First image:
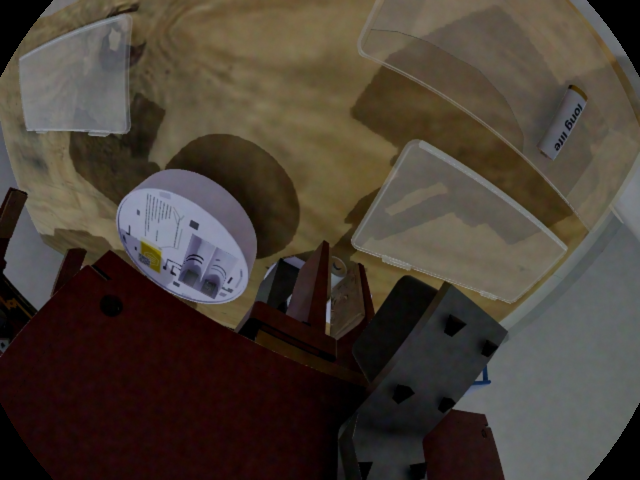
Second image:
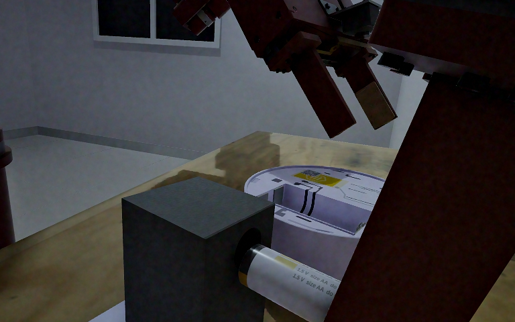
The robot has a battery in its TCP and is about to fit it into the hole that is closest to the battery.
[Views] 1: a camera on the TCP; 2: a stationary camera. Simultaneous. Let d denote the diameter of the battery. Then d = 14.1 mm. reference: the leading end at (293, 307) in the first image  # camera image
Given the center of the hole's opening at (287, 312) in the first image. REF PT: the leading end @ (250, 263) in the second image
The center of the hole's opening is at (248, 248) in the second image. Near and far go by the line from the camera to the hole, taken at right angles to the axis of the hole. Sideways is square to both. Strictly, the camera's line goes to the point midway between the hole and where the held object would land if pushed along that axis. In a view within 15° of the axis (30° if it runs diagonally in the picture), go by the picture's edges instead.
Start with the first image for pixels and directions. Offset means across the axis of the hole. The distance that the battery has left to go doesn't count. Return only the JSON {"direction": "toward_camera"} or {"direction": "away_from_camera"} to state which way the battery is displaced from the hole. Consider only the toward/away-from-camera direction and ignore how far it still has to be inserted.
{"direction": "away_from_camera"}
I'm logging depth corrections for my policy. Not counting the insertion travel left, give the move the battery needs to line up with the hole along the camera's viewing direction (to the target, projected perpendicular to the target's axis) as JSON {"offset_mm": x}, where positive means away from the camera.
{"offset_mm": -4.0}
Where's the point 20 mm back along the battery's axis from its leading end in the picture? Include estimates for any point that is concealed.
(309, 292)
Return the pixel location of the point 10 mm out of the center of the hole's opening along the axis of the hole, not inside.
(295, 305)
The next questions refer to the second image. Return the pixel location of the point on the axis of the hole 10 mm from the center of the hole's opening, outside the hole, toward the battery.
(272, 260)
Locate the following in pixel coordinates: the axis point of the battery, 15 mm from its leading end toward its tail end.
(289, 282)
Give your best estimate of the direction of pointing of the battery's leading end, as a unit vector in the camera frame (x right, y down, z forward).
[-0.81, -0.24, 0.53]
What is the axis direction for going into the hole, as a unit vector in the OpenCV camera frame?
[-0.81, -0.22, 0.55]
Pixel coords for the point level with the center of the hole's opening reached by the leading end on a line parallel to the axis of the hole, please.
(243, 259)
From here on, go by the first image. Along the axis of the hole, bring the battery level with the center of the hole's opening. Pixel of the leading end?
(291, 309)
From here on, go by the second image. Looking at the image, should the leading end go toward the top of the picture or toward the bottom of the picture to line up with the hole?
Up
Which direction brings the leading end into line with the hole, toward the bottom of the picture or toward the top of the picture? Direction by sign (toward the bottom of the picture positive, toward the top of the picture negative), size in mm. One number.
-4.0
